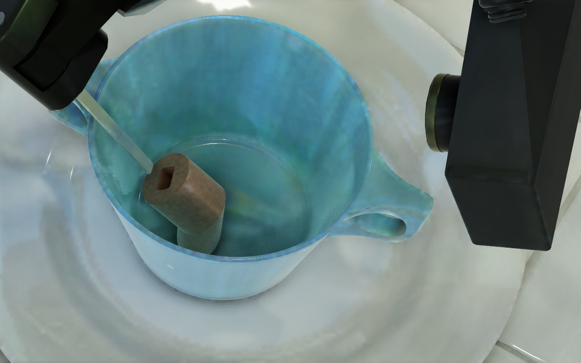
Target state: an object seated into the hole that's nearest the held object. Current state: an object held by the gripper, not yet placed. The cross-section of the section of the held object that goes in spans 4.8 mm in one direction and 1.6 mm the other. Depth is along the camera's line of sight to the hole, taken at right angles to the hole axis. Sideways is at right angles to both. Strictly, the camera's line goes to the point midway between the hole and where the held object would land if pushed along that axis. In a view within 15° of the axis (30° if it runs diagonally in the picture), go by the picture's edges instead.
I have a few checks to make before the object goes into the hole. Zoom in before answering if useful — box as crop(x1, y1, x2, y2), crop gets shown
crop(100, 100, 220, 220)
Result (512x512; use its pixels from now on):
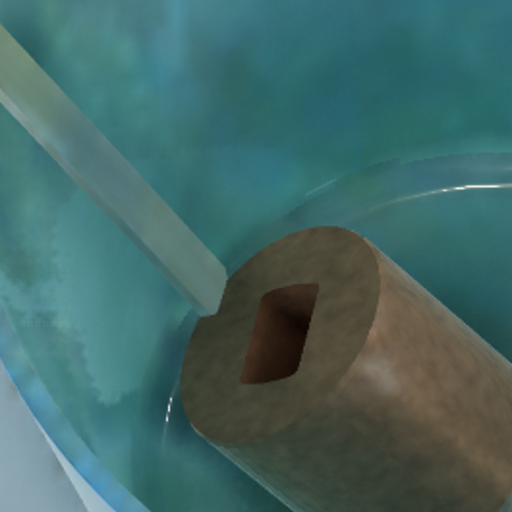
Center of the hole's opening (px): [279, 333]
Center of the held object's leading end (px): [216, 295]
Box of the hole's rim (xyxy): [237, 278, 321, 389]
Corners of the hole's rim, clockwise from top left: [263, 292], [321, 278], [296, 375], [237, 389]
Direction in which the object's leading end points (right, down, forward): [0.44, 0.52, 0.73]
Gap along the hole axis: 6 mm
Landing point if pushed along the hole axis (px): [262, 334]
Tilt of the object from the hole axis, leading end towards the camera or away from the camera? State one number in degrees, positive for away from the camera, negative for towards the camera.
+8
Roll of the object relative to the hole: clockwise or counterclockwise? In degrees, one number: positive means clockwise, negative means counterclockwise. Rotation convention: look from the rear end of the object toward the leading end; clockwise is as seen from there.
+3
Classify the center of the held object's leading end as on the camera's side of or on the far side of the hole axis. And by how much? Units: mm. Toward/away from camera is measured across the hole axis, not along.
2 mm to the far side
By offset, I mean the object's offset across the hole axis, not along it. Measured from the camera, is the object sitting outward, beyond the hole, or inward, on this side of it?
Outward
